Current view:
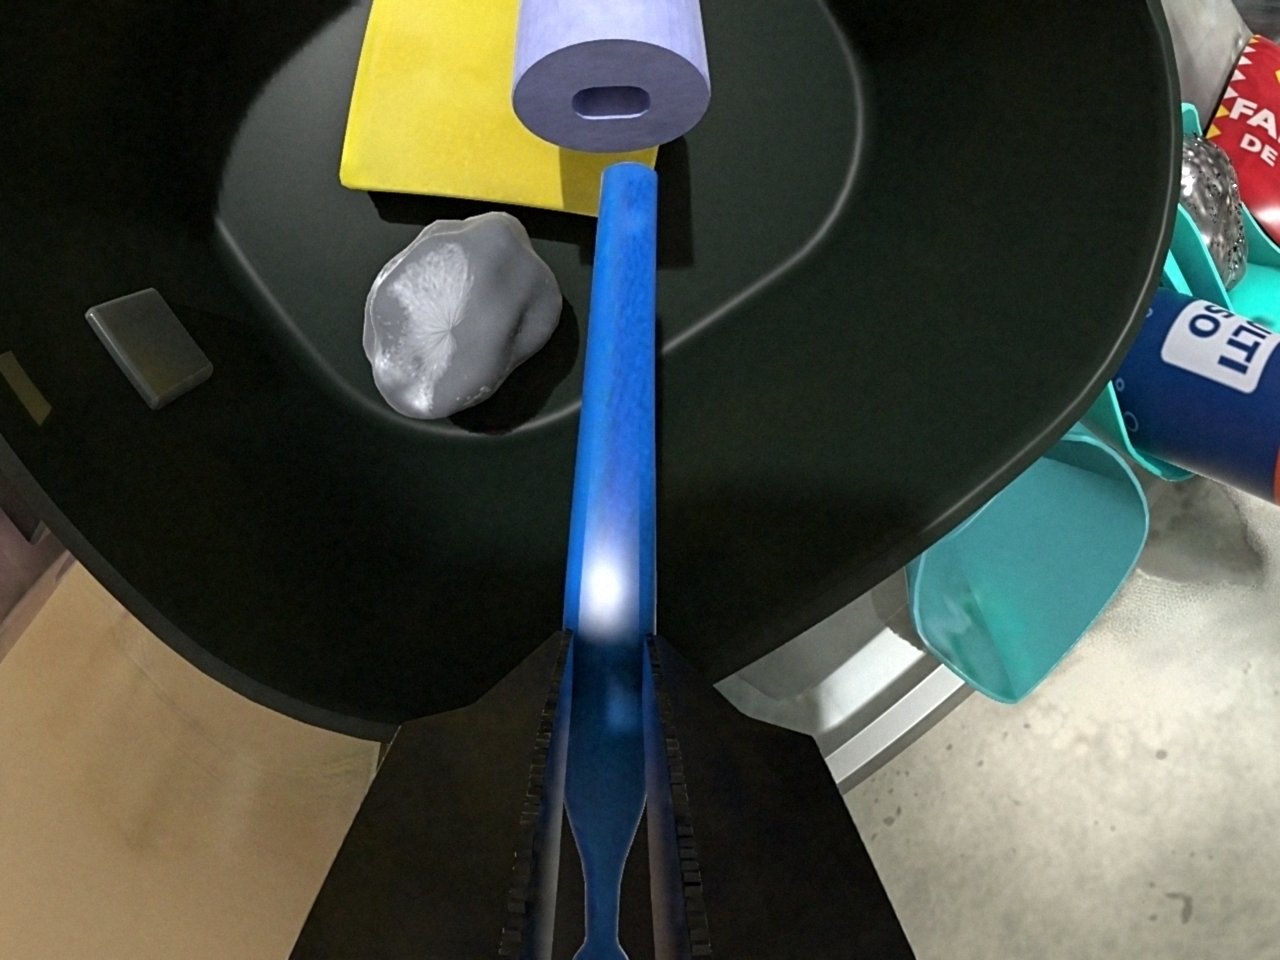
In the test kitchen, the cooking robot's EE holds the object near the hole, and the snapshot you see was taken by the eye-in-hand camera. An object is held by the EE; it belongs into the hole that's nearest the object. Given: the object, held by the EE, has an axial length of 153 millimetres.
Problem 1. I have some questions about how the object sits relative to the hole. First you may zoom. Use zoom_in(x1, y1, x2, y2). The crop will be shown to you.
zoom_in(440, 40, 790, 390)
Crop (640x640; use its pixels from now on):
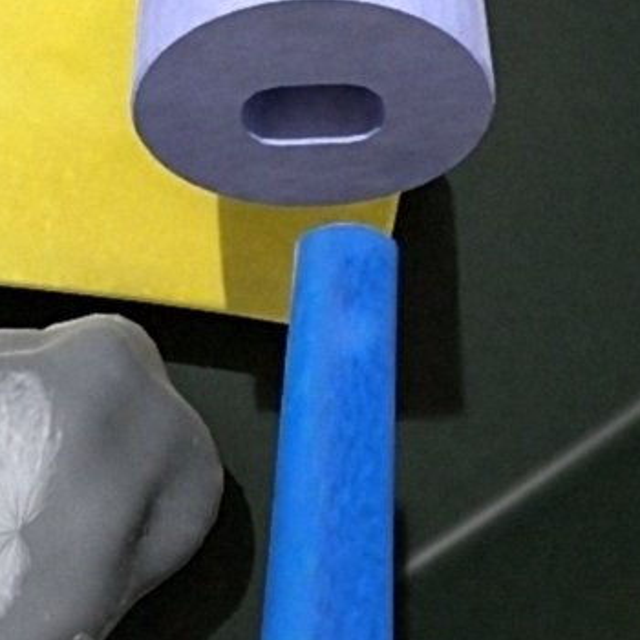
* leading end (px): (347, 234)
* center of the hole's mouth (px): (312, 115)
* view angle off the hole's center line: 51.8 deg
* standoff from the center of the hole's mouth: 13.8 mm
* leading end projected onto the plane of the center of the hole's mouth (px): (342, 117)
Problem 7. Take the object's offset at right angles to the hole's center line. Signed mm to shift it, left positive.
2.8 mm
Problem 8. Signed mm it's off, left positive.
-2.8 mm
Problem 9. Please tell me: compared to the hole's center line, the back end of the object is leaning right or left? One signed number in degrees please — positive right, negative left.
-4.0
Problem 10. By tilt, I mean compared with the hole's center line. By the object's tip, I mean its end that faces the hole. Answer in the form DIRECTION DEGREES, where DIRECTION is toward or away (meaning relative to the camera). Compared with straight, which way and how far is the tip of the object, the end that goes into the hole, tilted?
away 3.6
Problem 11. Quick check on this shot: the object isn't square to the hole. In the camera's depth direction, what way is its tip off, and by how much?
Away from the camera, 3.6°
